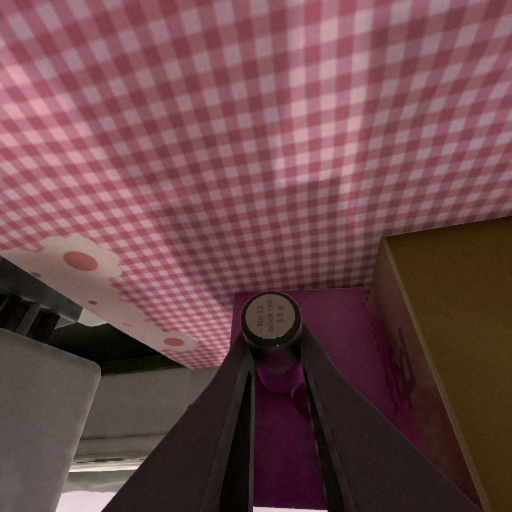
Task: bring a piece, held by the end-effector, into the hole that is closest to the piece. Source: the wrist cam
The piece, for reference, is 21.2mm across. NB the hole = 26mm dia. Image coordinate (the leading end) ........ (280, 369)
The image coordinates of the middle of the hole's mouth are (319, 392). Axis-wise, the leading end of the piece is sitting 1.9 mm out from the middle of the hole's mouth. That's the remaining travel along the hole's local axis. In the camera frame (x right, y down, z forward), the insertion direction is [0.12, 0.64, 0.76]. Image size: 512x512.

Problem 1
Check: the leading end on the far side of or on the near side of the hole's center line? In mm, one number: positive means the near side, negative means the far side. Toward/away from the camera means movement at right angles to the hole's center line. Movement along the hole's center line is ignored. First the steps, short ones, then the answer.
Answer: Leading end at (280, 369), hole at (319, 392)
Gap along the axis ≈ 1.9 mm
Pushed straight in, it lands at (280, 370)
Its miss has a component of 17.5 px to the far side
Scale that way ≈ 2.22 px/mm
Offset = 17.5 / 2.22 = 7.9 mm
Answer: -7.9

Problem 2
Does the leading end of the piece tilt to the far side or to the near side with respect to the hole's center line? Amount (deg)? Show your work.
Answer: Leading end at (280, 369)
50 mm back along its center line: (270, 319)
If it were straight, that would be at (273, 323)
The difference has a component of 3.0 px to the far side
At about 2.65 px/mm, that's 3.0 / 2.65 = 1.1 mm
Its back end leans asin(1.1 / 50) = 1° that way, so its leading end points to the near side
Answer: near side, 1°

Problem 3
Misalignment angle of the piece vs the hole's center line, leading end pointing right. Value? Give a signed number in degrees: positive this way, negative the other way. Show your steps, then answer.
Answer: Leading end at (280, 369)
50 mm back along its center line: (270, 319)
If it were straight, that would be at (273, 323)
The difference has a component of 2.9 px left
At about 2.86 px/mm, that's 2.9 / 2.86 = 1.0 mm
Its back end leans asin(1.0 / 50) = 1° that way, so its leading end points right
Answer: +1

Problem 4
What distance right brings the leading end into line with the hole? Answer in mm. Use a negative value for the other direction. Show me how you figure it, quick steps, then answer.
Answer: Leading end at (280, 369), hole at (319, 392)
Gap along the axis ≈ 1.9 mm
Pushed straight in, it lands at (280, 370)
Its miss has a component of 39.5 px left
Scale that way ≈ 2.13 px/mm
Offset = 39.5 / 2.13 = 18.5 mm
Answer: +18.5
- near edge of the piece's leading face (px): (278, 392)
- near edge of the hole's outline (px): (319, 424)
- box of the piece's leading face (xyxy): [258, 348, 302, 392]
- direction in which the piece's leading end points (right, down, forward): [0.13, 0.66, 0.74]
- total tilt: 2°
